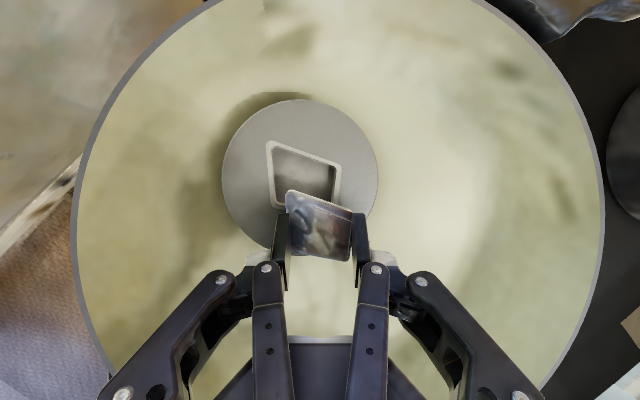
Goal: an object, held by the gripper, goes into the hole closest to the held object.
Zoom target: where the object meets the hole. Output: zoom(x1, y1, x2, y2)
zoom(160, 90, 410, 340)
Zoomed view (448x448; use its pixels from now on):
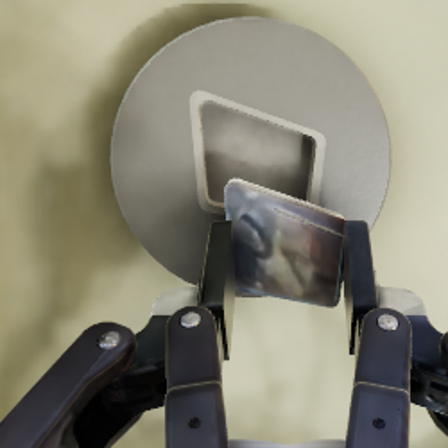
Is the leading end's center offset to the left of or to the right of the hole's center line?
right
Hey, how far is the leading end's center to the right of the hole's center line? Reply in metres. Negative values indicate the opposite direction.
+0.009
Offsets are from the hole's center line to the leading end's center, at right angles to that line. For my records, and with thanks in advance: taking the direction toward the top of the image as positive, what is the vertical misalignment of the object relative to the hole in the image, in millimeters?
-26 mm
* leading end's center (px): (282, 237)
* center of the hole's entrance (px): (254, 162)
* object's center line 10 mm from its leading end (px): (282, 243)
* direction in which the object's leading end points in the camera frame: [-0.03, -0.13, 0.99]
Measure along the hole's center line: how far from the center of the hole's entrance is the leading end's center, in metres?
Can't tell exactly when looking along the axis: about 0.002 to 0.021 m. A side view would settle it.
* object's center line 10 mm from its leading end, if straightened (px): (284, 243)
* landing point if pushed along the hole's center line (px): (280, 234)
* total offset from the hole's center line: 0.027 m
